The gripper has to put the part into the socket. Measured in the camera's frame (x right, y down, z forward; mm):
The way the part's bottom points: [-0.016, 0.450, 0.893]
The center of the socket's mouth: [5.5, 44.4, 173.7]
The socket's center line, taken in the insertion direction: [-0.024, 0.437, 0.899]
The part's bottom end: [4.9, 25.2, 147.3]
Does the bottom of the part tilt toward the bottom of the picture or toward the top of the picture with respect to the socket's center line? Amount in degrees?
Down, 1°
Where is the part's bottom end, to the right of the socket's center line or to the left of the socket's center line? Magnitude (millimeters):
Left, 1.4 mm
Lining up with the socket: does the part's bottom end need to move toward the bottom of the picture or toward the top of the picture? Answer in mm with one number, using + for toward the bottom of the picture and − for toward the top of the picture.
5.8
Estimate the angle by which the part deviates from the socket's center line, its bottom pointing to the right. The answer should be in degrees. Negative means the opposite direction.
0
